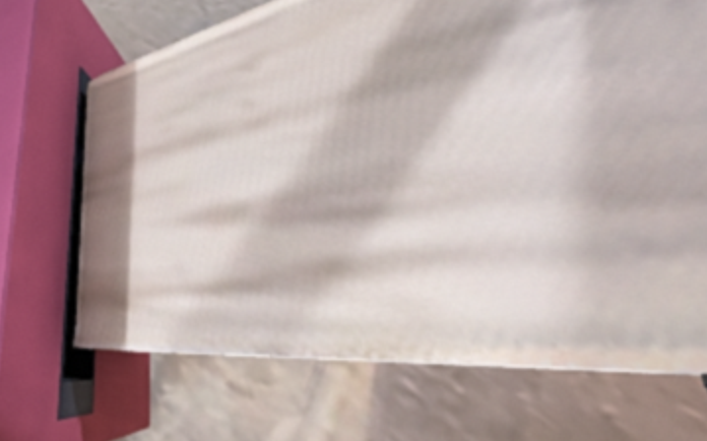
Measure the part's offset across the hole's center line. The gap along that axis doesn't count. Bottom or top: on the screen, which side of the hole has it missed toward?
top

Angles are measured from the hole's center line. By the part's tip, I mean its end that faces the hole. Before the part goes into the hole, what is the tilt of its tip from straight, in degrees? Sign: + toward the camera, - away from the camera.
-6°

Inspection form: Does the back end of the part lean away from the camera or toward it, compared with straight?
The back end leans 6° toward the camera.

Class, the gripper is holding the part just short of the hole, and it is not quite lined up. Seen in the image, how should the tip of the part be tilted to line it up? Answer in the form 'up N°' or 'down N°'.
up 3°
